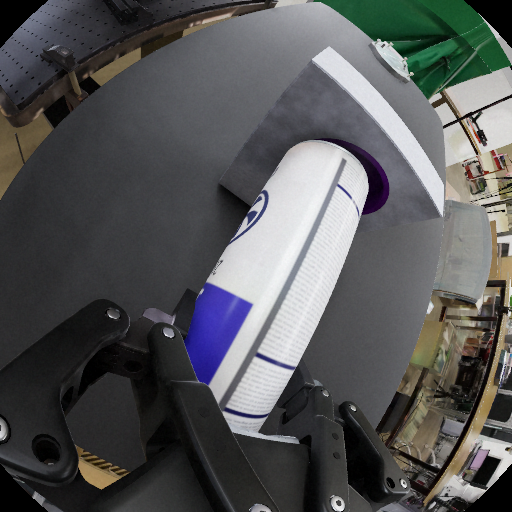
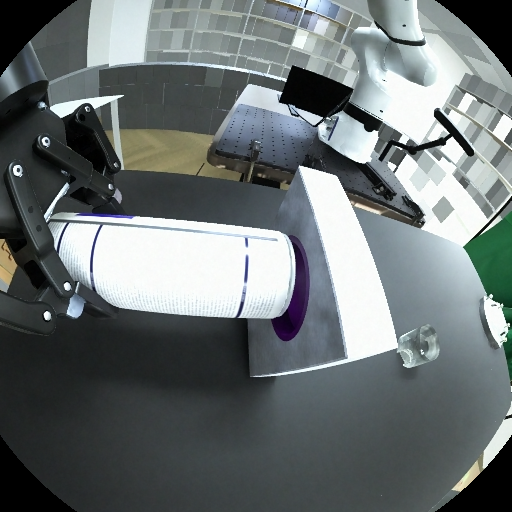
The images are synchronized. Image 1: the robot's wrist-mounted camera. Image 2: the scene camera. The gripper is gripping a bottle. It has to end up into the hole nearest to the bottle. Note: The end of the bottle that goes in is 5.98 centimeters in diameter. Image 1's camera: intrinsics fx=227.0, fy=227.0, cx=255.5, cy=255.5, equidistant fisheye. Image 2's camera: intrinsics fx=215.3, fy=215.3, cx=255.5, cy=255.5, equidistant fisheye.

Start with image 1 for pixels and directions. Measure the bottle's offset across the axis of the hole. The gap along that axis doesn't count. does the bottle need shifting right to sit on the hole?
yes
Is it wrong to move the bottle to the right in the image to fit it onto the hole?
No
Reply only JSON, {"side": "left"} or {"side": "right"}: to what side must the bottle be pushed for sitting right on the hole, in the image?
{"side": "right"}
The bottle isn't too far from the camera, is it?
No, it isn't.
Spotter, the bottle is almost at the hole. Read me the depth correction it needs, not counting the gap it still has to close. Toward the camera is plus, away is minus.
-3.8 mm
